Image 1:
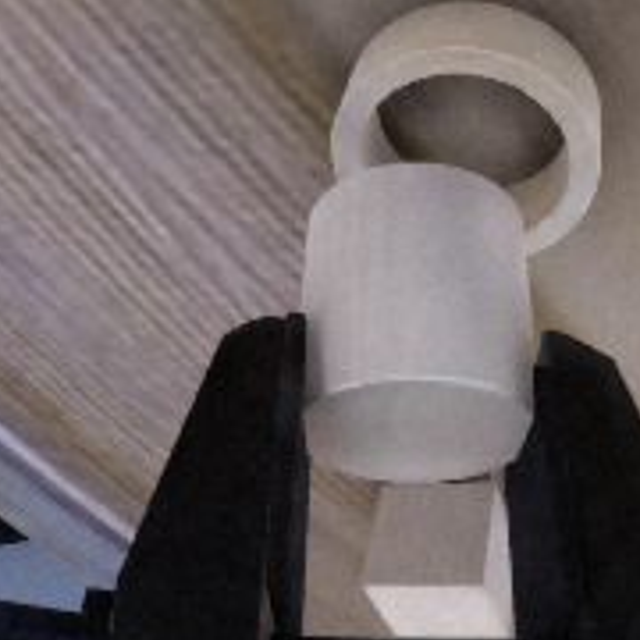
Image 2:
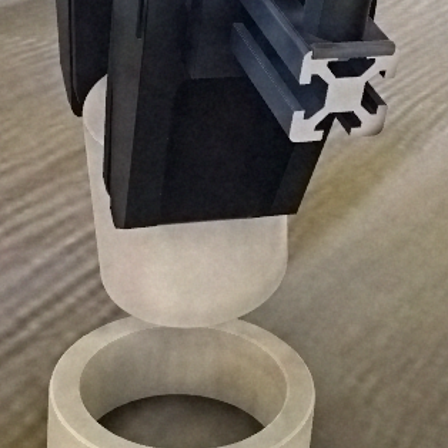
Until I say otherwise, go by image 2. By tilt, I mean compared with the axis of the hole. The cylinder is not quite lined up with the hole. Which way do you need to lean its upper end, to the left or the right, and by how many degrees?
To the right, 6°
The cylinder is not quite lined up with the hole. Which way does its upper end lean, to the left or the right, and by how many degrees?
To the left, 6°
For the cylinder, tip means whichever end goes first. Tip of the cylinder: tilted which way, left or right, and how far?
6° to the right
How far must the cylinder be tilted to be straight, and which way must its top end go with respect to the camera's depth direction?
12 degrees, top end away from the camera
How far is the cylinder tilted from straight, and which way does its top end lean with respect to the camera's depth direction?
12 degrees, top end toward the camera
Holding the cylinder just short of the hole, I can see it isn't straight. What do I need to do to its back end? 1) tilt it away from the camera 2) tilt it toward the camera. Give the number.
1
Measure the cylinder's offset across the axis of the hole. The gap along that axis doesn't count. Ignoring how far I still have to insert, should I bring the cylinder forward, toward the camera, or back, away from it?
I should bring it forward.
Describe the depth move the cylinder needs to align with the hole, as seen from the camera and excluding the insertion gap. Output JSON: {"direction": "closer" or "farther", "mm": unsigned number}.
{"direction": "closer", "mm": 5.0}
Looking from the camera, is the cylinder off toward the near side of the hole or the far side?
Far side
